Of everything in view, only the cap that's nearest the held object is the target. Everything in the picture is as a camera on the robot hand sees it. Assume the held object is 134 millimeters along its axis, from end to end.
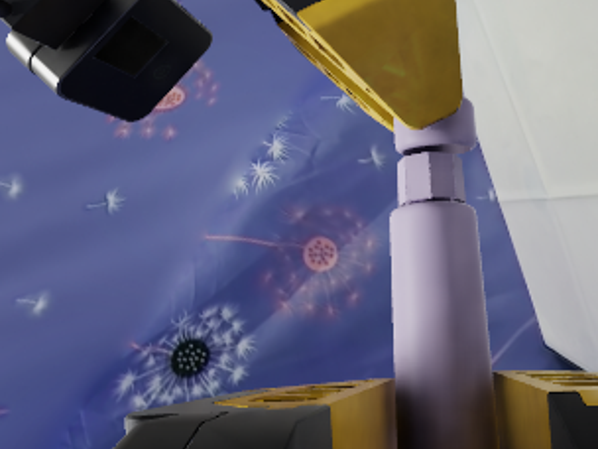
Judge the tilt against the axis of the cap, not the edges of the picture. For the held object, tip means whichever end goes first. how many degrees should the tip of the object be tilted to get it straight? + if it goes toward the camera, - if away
+8°
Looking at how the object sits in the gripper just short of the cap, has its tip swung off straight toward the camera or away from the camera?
Its tip has swung 8° away from the camera.
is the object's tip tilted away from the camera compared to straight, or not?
yes
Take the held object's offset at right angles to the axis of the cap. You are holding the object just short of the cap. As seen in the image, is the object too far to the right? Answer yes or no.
No
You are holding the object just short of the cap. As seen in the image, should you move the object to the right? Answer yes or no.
Yes
